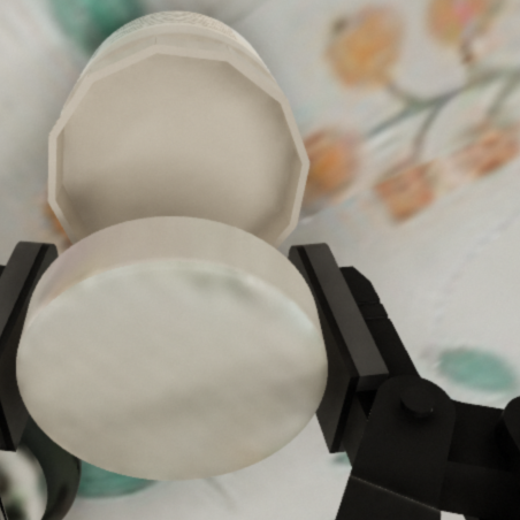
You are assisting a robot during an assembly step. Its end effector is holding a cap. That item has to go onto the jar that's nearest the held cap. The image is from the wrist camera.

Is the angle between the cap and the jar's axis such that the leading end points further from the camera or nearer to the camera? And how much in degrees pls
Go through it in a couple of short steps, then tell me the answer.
Leading end at (173, 339)
10 mm back along its center line: (172, 376)
If it were straight, that would be at (173, 370)
The difference has a component of 6.9 px further from the camera
At about 4.57 px/mm, that's 6.9 / 4.57 = 1.5 mm
Its back end leans asin(1.5 / 10) = 9° that way, so its leading end points nearer to the camera
=> Nearer, 9°
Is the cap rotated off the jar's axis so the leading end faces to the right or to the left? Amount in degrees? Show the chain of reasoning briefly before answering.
Leading end at (173, 339)
10 mm back along its center line: (172, 376)
If it were straight, that would be at (173, 370)
The difference has a component of 0.8 px to the left
At about 5.63 px/mm, that's 0.8 / 5.63 = 0.1 mm
Its back end leans asin(0.1 / 10) = 1° that way, so its leading end points to the right
=> Right, 1°
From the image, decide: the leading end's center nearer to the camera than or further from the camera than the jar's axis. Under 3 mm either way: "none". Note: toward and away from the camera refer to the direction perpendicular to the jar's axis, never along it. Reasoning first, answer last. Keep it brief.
Leading end at (173, 339), jar at (177, 182)
Gap along the axis ≈ 10.8 mm
Pushed straight on, it lands at (172, 309)
Its miss has a component of 127.1 px further from the camera
Scale that way ≈ 4.64 px/mm
Offset = 127.1 / 4.64 = 27.4 mm
=> Further
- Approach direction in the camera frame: [-0.02, -0.48, 0.88]
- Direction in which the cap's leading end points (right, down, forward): [-0.01, -0.61, 0.79]
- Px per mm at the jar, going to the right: 5.4
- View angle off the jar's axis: 20°
